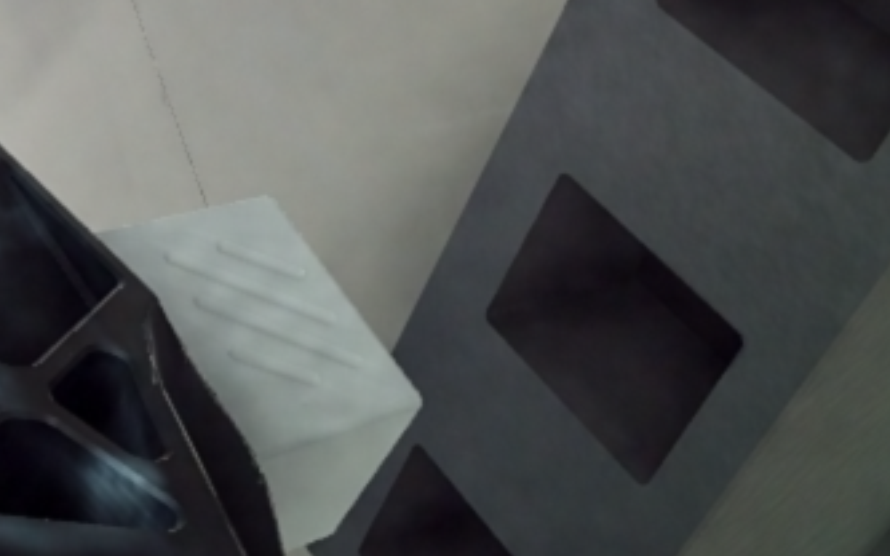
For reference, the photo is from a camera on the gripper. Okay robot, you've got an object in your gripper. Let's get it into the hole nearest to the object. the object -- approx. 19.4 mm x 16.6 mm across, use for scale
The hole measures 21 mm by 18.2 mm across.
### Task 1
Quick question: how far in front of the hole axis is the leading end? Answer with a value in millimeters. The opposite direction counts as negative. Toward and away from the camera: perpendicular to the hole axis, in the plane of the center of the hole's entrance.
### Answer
+3.4
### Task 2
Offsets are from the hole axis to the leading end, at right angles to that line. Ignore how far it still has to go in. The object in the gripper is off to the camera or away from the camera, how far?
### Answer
To the camera, 3.4 mm.
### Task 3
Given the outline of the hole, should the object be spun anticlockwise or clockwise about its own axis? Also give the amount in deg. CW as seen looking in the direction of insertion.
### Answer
anticlockwise, 6°
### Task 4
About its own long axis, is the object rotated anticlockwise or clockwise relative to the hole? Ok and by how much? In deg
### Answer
clockwise, 6°
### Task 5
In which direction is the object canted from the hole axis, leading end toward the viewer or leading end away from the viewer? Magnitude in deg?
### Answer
0°
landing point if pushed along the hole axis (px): (616, 275)
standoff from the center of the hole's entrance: 33.9 mm
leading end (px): (303, 362)
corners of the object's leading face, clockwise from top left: (273, 189), (430, 400), (334, 537), (199, 332)
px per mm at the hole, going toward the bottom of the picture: 12.1
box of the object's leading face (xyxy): [199, 189, 430, 537]
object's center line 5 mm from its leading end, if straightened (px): (249, 378)
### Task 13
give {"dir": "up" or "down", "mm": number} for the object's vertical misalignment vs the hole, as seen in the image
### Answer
{"dir": "up", "mm": 3.8}
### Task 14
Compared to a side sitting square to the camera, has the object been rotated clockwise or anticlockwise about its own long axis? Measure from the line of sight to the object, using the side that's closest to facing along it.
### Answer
anticlockwise
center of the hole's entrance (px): (602, 327)
